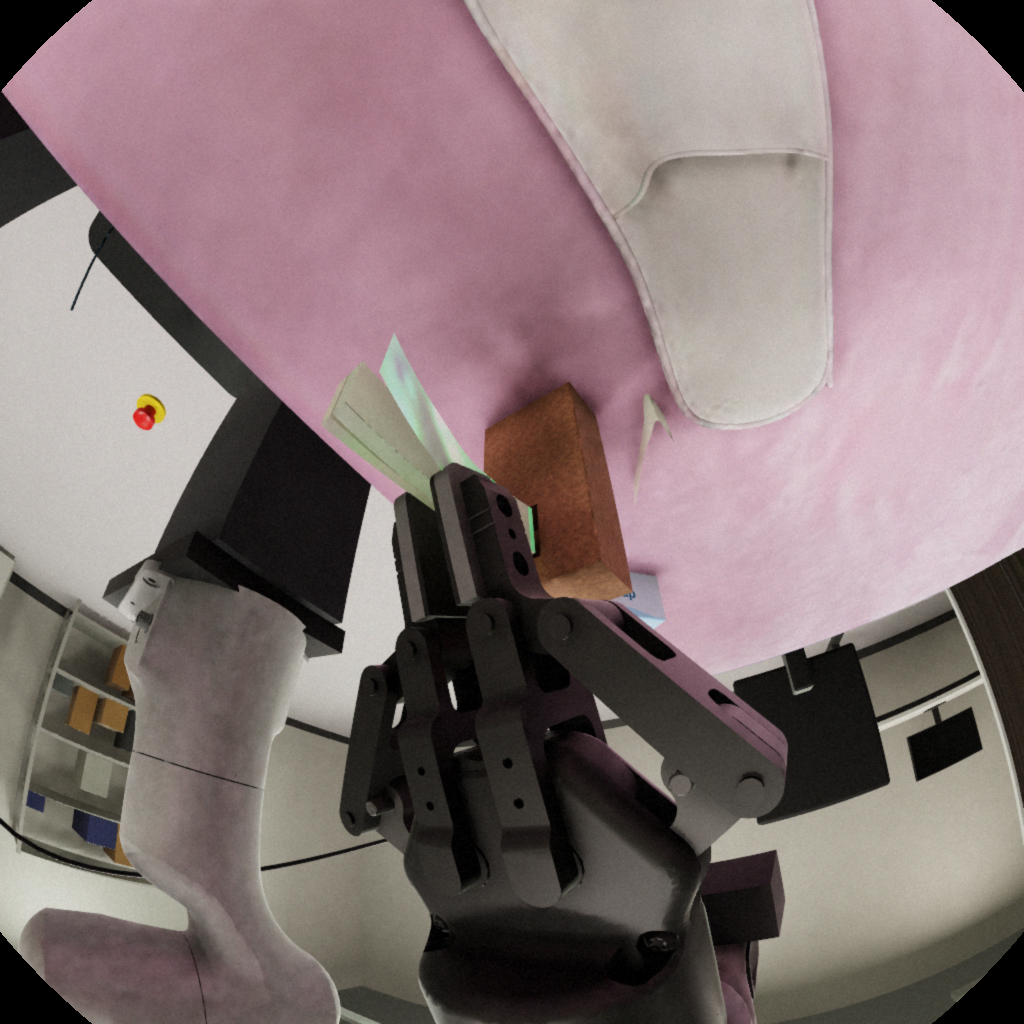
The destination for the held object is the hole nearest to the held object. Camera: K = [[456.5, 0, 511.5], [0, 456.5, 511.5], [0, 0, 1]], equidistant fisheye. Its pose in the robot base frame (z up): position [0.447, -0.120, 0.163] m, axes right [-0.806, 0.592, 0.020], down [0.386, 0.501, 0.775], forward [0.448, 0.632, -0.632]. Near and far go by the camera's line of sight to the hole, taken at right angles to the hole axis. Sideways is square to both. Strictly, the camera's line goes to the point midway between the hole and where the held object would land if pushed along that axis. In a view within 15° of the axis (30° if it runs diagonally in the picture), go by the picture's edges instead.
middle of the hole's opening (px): (522, 535)
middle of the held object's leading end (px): (522, 535)
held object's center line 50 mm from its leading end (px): (415, 448)
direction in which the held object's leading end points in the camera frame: [0.60, 0.51, 0.62]
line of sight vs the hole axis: 48°
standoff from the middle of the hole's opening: 3 mm
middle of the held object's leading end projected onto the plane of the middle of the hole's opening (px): (526, 539)
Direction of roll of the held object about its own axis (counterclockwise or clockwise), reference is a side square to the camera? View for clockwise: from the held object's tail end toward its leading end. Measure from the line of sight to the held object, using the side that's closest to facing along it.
clockwise
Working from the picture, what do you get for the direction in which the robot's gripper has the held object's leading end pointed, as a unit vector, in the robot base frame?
[-0.01, 1.00, 0.02]
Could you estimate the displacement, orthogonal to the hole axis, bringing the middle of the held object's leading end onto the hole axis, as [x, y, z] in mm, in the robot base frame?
[1.6, 0.0, -2.3]
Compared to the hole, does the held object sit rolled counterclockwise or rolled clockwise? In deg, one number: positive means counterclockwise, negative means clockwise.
+2
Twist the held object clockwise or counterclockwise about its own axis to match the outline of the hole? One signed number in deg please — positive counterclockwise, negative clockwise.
-2
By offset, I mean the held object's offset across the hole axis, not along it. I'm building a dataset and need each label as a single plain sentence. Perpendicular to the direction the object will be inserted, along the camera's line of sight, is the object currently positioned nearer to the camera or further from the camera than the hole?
It is positioned nearer to the camera.
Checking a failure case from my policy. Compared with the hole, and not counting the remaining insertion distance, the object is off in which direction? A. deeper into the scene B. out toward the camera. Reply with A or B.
B
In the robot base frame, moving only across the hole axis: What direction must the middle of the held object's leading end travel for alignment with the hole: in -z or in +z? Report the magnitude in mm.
-z, 2 mm
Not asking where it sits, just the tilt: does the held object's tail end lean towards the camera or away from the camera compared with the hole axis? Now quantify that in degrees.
away, 1°
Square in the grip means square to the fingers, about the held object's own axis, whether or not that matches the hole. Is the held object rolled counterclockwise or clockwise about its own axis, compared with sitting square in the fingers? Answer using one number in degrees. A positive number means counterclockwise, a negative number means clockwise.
+1
